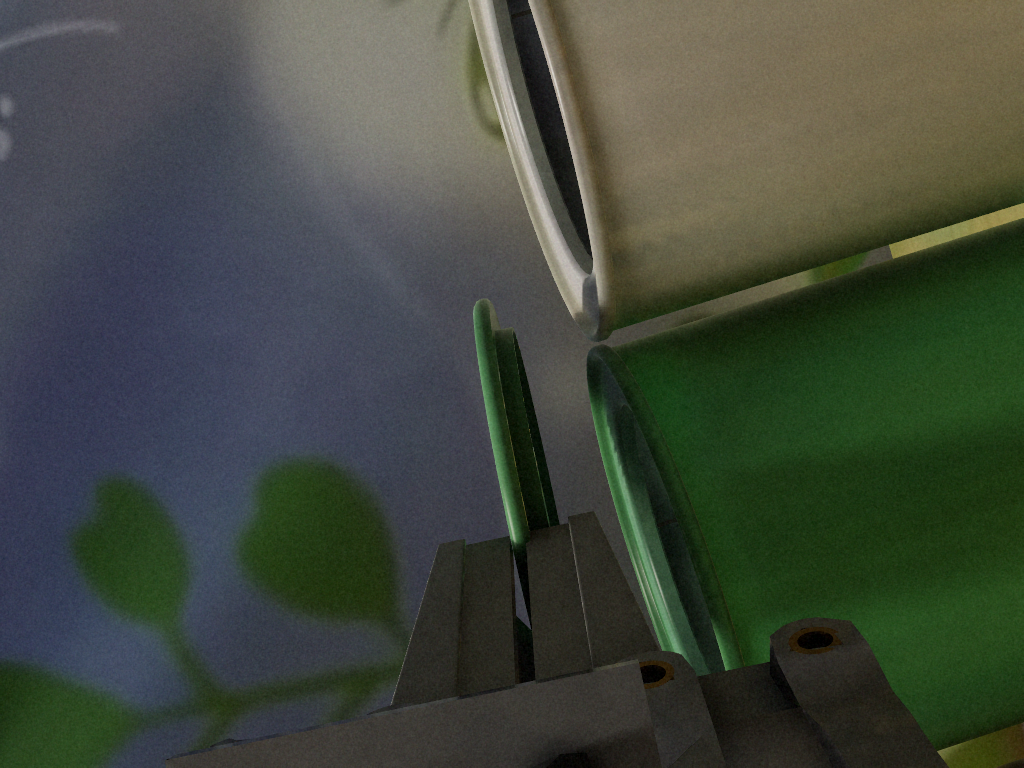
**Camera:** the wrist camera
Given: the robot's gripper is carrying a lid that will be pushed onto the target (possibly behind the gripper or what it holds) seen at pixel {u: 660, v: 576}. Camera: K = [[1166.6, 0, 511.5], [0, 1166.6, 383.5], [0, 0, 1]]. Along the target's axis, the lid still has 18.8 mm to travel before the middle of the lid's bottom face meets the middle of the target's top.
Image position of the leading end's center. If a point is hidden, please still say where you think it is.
[551, 507]
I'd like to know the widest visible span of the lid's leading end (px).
373 px
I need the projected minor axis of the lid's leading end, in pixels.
11 px
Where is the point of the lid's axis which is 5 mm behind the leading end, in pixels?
[527, 512]
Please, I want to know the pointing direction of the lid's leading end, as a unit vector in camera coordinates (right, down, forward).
[0.98, -0.21, -0.04]
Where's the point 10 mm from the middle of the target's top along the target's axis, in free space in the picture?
[616, 590]
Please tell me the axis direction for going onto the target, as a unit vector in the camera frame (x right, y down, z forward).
[0.95, -0.30, 0.05]
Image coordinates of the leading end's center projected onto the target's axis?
[577, 603]
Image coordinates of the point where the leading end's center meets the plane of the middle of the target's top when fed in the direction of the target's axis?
[640, 479]
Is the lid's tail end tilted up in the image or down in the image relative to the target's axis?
Up
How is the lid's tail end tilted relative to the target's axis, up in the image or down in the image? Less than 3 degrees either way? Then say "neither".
Up
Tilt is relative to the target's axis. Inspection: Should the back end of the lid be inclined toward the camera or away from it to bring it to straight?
The back end should be inclined 4.1° toward the camera.
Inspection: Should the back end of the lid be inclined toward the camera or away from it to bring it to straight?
The back end should be inclined 4.1° toward the camera.
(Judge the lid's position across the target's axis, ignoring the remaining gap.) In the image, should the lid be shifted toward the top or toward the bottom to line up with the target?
Toward the bottom
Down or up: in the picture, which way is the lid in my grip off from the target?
up
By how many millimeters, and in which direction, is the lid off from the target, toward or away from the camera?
18 mm toward the camera
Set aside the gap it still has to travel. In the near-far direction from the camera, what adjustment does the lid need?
Move it farther from the camera.
